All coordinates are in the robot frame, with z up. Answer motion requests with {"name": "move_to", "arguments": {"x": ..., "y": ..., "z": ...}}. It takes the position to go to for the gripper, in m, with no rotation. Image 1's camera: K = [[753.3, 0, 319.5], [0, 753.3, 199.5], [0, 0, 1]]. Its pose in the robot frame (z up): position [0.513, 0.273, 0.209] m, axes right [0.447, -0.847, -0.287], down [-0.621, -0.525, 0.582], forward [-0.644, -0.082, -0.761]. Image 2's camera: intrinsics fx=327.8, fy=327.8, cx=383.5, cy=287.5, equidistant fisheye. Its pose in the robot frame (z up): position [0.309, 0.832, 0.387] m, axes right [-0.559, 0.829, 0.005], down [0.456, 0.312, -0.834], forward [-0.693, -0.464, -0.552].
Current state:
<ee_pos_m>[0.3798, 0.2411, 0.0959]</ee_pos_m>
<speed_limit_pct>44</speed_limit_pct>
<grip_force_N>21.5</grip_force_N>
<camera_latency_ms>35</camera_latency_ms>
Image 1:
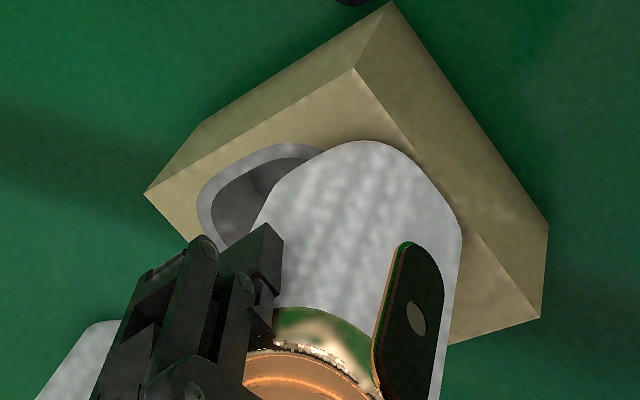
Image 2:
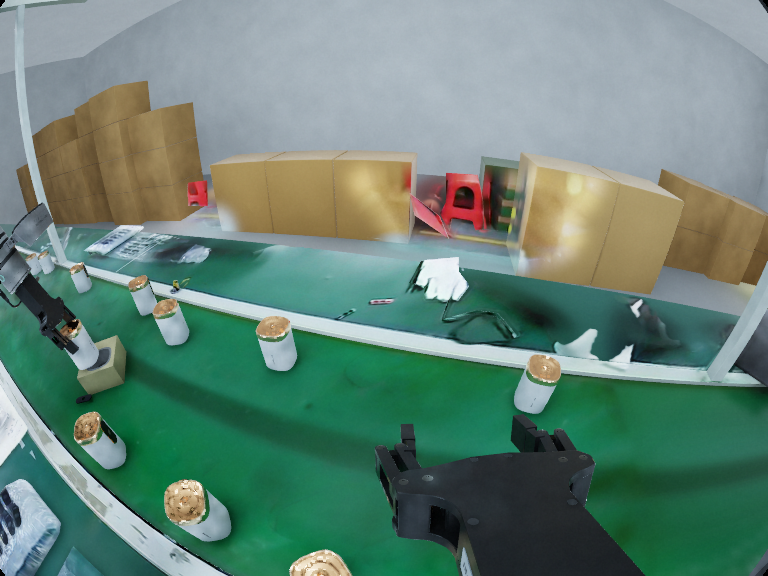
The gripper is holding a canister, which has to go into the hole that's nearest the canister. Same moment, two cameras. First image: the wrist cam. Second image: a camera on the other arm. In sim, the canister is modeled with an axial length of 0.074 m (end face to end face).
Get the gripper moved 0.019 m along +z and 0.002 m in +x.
{"name": "move_to", "arguments": {"x": 0.3818, "y": 0.2411, "z": 0.1149}}
